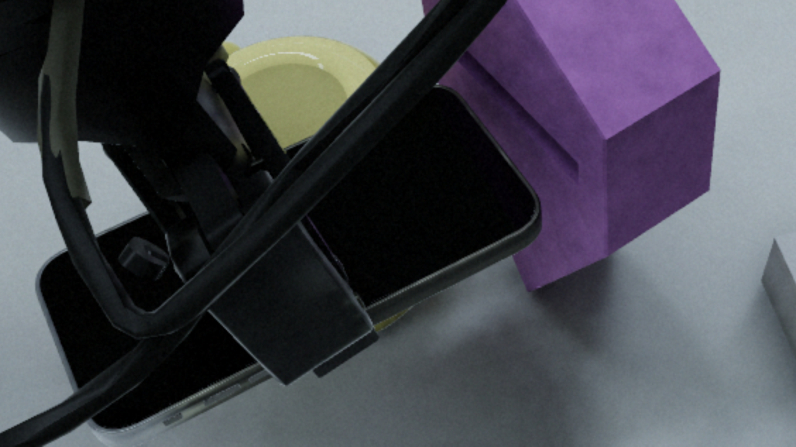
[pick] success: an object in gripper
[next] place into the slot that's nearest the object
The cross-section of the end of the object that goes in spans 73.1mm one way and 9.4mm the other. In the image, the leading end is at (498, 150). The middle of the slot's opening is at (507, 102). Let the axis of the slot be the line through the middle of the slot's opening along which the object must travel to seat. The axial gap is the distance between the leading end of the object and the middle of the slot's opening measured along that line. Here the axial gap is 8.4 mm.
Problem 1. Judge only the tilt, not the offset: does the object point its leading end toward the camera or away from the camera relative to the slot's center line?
toward
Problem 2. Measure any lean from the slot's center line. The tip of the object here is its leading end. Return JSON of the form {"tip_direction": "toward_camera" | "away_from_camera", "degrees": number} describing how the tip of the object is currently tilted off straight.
{"tip_direction": "toward_camera", "degrees": 3}
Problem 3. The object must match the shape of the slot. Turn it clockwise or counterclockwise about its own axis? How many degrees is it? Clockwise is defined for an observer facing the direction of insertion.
2 degrees clockwise
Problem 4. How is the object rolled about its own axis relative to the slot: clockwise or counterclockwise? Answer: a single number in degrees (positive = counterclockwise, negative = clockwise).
2
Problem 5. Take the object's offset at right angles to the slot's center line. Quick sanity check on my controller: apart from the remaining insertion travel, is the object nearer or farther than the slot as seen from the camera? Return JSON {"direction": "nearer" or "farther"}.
{"direction": "farther"}
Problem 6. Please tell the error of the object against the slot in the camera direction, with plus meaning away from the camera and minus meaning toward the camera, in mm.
+7.4 mm
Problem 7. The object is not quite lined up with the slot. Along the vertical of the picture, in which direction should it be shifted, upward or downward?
Upward
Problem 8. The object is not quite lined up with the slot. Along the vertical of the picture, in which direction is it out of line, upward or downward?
Downward
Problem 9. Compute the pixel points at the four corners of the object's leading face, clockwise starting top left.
(454, 84), (545, 201), (546, 220), (457, 103)
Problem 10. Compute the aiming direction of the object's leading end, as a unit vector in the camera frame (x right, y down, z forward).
[0.87, -0.42, 0.28]
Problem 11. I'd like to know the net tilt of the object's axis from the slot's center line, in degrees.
6
